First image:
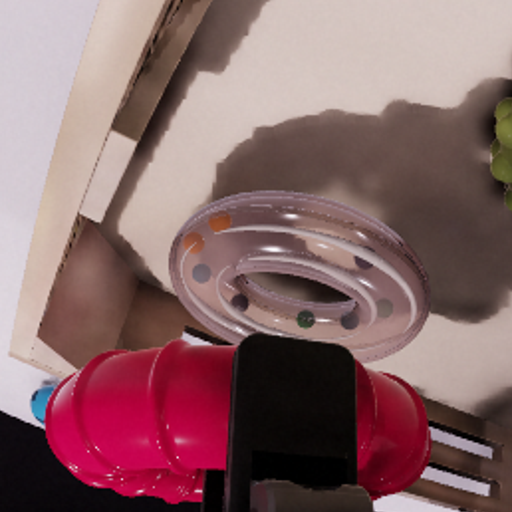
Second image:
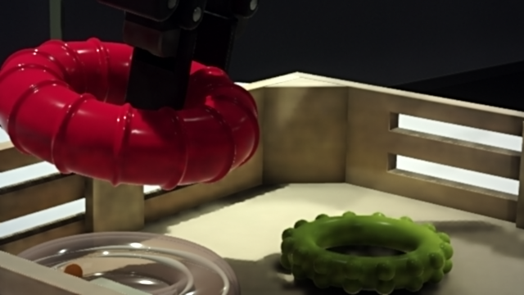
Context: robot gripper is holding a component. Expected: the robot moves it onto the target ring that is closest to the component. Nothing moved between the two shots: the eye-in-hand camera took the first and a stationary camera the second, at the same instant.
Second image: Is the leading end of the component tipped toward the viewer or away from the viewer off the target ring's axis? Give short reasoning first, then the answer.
If it were straight, the component would be seen about 75° from end-on
It's seen about 68° from end-on
Its tail end leans 75 - 68 = 7° toward the viewer, so its leading end points away from the viewer
Answer: Away

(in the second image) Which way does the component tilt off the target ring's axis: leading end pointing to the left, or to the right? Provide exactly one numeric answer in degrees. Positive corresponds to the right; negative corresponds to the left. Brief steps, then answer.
Leading end at (121, 145)
20 mm back along its center line: (130, 92)
If it were straight, that would be at (121, 90)
The difference has a component of 9.1 px to the right
At about 2.88 px/mm, that's 9.1 / 2.88 = 3.2 mm
Its tail end leans asin(3.2 / 20) = 9° that way, so its leading end points to the left
Answer: -9

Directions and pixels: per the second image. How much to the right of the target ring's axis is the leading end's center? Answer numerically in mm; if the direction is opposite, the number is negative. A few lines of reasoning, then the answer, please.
Leading end at (121, 145), target ring at (115, 263)
Gap along the axis ≈ 34.6 mm
Pushed straight on, it lands at (122, 238)
Its miss has a component of 7.0 px to the right
Scale that way ≈ 2.87 px/mm
Offset = 7.0 / 2.87 = 2.4 mm
Answer: 2.4

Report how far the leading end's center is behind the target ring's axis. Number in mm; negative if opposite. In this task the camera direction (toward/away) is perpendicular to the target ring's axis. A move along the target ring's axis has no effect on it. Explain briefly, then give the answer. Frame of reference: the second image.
The second image: leading end at (121, 145), target ring at (115, 263)
The first image: leading end at (241, 389), target ring at (290, 320)
Let g be the gap along the axis, d the offset away from the second image's camera, and s the offset to the right in the second image
s ≈ 2.4 mm
In the second image it looks 41.4 mm out along the axis: 0.94 g + 0.34 d = 41.4
In the first image it looks 20.1 mm out along the axis: 0.9 g - 0.4 d - 0.18 s = 20.1
Solving: g = 34.5 mm, d = 26.3 mm
Answer: 26.3
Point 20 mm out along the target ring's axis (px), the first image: (276, 378)
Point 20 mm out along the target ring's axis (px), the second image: (115, 207)
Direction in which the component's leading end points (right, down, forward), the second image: [-0.19, 0.92, 0.35]
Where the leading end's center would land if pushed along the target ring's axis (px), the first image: (270, 275)

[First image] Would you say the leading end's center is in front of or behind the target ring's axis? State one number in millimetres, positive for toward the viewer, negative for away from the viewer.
24.6

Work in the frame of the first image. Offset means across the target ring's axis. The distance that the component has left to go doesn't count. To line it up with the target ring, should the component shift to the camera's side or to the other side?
the other side
